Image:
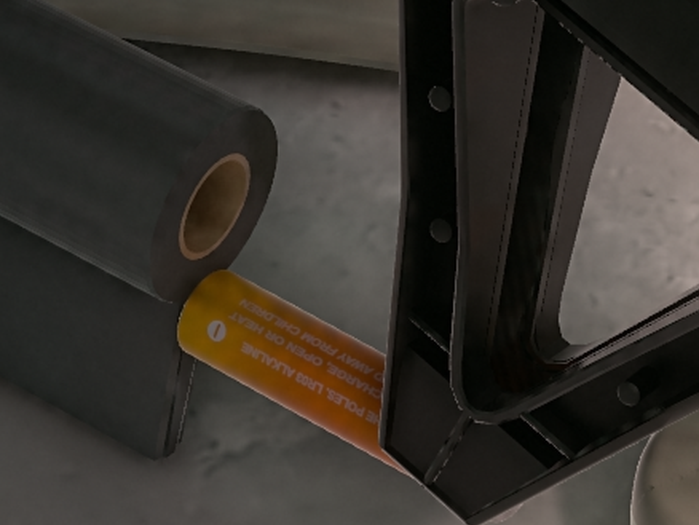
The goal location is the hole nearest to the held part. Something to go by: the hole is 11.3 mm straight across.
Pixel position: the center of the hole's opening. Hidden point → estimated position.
(215, 206)
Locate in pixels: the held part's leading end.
(202, 308)
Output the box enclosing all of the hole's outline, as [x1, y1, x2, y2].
[183, 160, 245, 253]
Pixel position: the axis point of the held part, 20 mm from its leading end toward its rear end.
(345, 386)
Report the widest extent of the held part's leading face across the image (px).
92 px
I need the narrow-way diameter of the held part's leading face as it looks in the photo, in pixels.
43 px
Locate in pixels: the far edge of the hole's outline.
(234, 217)
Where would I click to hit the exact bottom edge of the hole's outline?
(190, 252)
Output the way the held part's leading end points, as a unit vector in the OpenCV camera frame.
[-0.83, -0.42, 0.36]
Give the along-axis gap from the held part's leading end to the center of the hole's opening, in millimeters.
1.0 mm
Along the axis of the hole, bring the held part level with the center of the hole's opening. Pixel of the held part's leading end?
(194, 304)
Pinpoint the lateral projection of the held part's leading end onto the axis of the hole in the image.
(222, 210)
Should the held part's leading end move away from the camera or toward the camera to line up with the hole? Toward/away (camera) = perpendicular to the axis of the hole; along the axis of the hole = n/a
Toward
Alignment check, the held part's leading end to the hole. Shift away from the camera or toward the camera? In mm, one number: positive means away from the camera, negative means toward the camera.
-7.0
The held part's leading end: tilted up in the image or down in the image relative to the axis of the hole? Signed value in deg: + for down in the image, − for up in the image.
-1
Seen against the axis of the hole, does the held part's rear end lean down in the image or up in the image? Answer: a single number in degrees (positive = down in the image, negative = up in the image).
1
